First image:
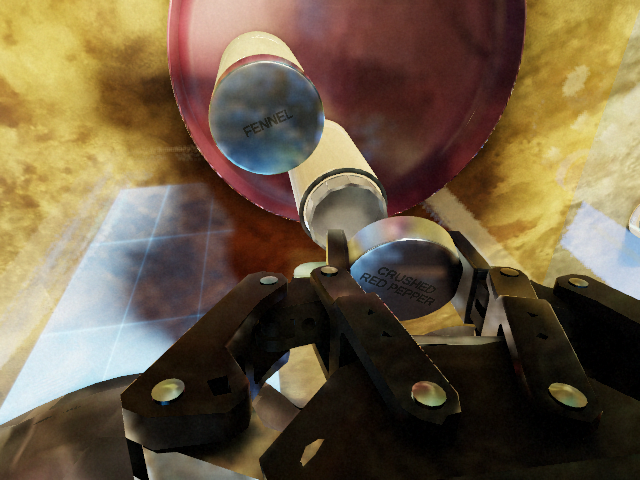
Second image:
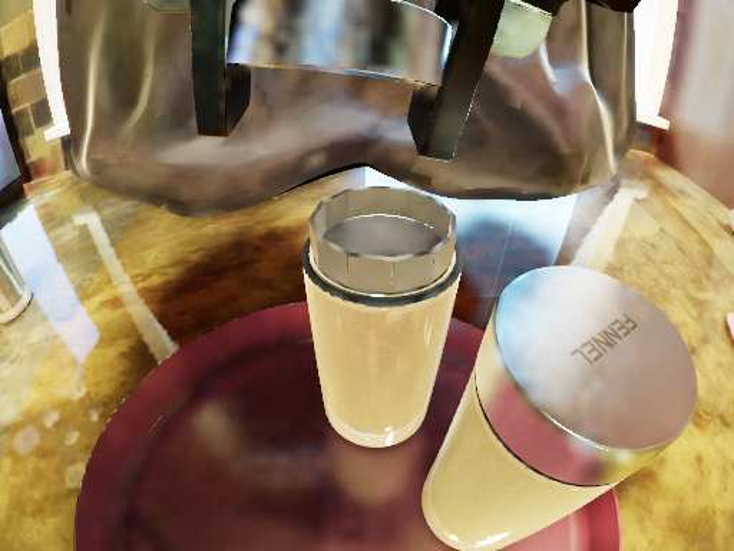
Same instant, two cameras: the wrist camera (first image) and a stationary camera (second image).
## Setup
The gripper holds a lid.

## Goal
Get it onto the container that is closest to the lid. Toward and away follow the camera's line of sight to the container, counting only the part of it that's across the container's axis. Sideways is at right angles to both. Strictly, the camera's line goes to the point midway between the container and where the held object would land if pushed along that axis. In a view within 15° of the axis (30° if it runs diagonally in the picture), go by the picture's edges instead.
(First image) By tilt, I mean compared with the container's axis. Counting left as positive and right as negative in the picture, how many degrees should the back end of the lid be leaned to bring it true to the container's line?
-11°
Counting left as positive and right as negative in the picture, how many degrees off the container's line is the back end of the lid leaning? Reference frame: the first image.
11°
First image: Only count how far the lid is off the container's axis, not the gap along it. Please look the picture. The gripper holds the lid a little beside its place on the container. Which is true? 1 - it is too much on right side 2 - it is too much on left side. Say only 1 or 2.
1
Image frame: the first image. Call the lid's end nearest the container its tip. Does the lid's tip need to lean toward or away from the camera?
It needs to lean away from the camera.
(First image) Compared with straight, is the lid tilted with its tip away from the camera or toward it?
It's tilted with its tip toward the camera.
